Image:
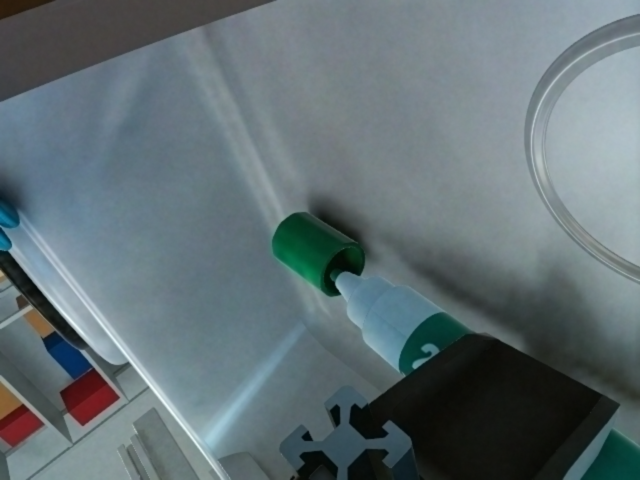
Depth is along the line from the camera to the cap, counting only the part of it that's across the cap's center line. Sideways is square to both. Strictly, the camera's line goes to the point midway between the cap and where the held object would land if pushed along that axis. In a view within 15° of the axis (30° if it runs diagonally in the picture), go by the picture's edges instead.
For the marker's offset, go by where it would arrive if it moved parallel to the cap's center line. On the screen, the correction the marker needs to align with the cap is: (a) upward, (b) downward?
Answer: (a) upward
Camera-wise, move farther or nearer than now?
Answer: Farther
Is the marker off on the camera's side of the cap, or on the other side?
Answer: the camera's side
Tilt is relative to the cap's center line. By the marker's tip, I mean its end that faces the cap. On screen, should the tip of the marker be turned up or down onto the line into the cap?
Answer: down
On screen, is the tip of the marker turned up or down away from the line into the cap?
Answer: up
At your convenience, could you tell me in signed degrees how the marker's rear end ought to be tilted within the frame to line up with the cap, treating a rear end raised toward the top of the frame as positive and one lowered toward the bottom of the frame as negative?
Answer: +3°
